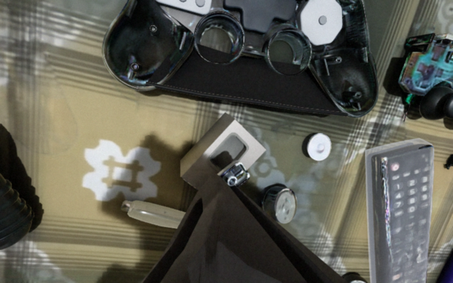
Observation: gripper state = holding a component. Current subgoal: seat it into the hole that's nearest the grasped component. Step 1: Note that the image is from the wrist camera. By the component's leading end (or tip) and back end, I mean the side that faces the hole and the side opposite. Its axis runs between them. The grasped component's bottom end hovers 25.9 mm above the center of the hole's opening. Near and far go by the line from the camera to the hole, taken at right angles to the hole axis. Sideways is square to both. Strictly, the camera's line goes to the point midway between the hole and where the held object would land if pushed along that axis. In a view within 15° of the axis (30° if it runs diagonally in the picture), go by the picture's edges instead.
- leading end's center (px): (226, 178)
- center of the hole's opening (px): (228, 153)
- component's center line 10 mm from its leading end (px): (233, 184)
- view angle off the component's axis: 25 degrees
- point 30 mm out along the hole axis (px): (241, 172)
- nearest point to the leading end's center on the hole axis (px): (239, 169)
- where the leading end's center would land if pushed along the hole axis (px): (218, 160)
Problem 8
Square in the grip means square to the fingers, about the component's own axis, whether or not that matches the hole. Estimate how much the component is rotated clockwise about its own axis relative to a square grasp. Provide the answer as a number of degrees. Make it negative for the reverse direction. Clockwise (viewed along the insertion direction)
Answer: +20
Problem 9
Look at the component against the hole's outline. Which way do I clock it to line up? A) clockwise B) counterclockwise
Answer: B
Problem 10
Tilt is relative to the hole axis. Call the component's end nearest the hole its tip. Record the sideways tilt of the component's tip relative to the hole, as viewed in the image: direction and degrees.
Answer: Left, 9°
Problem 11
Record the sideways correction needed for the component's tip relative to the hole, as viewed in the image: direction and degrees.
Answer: Right, 9°
